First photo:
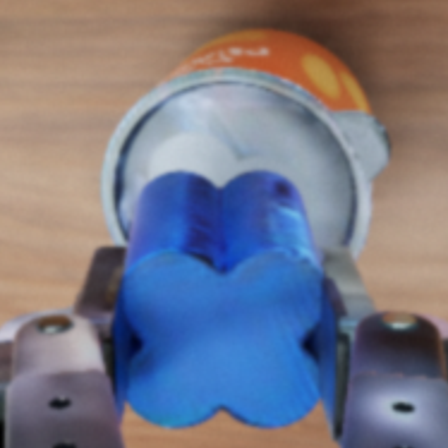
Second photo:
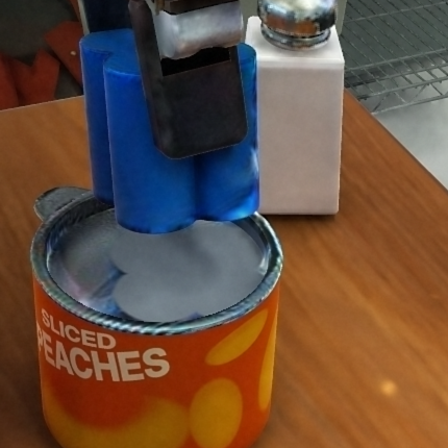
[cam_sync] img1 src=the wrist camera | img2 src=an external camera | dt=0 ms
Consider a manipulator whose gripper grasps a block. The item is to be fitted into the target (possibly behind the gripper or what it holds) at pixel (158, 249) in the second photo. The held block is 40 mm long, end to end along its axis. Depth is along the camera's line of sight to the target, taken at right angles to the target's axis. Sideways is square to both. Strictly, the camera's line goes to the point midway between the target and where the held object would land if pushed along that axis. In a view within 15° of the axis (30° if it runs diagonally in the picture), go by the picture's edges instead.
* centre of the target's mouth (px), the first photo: (231, 204)
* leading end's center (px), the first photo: (219, 247)
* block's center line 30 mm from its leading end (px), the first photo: (221, 316)
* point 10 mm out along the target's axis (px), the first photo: (223, 220)
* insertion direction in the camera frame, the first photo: [0.22, -0.36, 0.91]
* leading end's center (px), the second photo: (176, 199)
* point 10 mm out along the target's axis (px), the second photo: (158, 218)
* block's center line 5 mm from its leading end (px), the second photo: (175, 181)
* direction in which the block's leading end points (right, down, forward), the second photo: [-0.03, 0.86, 0.51]
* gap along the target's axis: 14.9 mm
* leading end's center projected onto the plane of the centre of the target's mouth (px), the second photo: (175, 246)
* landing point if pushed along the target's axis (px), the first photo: (230, 222)
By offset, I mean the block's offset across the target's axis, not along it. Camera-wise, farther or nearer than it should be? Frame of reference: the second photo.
Farther
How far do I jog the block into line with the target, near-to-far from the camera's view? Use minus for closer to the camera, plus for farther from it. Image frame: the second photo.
-1.7 mm
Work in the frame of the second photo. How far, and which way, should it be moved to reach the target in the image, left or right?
4.3 mm left
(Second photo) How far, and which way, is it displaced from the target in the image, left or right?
4.3 mm right
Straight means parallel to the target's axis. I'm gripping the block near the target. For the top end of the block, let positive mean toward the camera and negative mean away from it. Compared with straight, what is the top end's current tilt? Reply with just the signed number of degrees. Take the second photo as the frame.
-11
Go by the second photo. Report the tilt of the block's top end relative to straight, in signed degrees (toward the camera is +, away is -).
-11°
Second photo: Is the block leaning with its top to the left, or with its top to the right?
Top to the left
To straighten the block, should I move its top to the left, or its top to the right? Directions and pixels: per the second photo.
Top to the right
